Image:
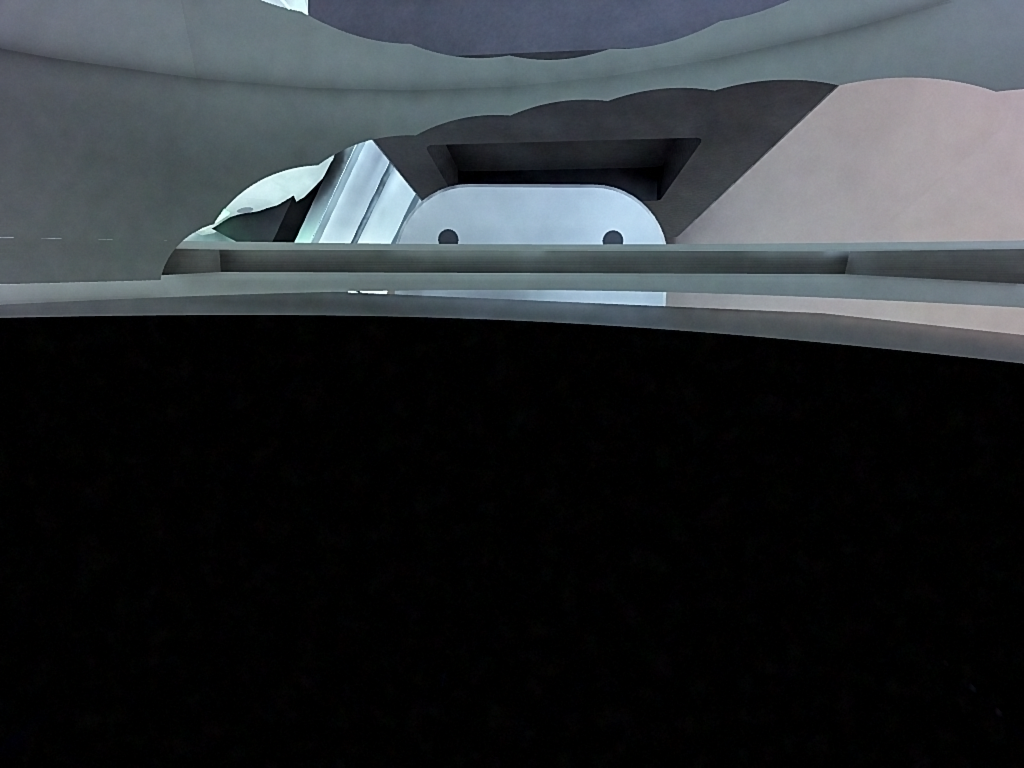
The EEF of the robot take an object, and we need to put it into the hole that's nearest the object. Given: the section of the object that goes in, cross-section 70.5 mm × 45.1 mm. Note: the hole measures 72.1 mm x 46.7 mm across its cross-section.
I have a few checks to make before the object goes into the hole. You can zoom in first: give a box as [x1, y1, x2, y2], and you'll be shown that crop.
[310, 0, 850, 540]
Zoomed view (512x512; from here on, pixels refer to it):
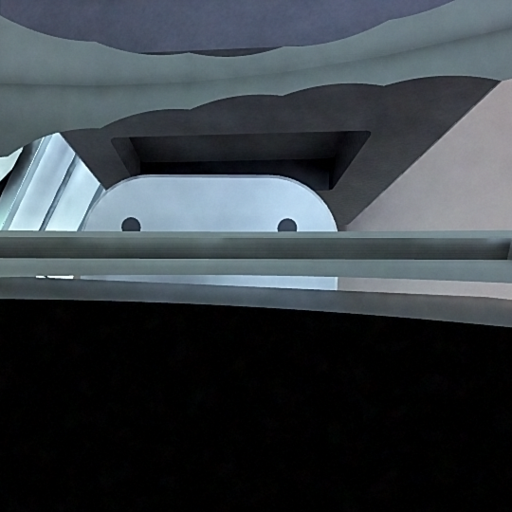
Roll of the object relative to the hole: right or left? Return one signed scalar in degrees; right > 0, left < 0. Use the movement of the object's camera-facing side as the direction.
3
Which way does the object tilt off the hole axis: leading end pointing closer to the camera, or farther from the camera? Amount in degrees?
Closer, 4°
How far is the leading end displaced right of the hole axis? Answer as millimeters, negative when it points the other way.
-8.7
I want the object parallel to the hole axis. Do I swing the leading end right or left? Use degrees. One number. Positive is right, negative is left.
0
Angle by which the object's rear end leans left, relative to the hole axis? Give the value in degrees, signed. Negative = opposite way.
0
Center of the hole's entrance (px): (236, 167)
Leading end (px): (209, 193)
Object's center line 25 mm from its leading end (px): (207, 270)
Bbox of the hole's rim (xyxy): [108, 130, 374, 193]
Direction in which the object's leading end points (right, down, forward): [0.01, -0.99, -0.13]
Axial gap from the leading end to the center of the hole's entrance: 7.9 mm
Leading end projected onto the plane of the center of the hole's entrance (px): (209, 168)
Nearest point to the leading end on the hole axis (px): (235, 192)
